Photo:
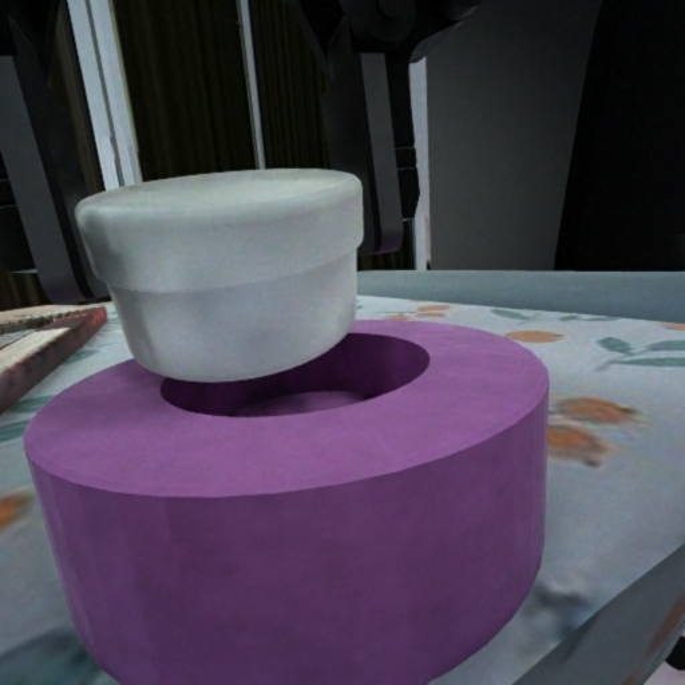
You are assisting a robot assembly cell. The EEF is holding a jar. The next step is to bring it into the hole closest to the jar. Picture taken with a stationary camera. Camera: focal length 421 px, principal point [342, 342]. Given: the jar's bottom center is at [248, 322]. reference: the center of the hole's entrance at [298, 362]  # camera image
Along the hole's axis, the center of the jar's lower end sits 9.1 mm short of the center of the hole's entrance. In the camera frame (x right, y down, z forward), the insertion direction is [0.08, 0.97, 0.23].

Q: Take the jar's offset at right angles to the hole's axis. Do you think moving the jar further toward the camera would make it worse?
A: No

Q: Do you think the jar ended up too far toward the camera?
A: No

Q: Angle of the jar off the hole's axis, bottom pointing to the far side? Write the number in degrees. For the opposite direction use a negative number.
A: 15

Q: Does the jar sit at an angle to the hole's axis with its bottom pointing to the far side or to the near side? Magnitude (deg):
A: far side, 15°

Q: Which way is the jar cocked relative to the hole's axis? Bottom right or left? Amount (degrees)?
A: right, 1°

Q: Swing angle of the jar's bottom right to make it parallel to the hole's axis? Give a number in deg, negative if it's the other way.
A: -1
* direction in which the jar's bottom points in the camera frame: [0.06, 0.88, 0.47]
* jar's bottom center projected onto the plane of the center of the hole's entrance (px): [253, 360]
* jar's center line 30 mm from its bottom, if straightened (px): [230, 185]
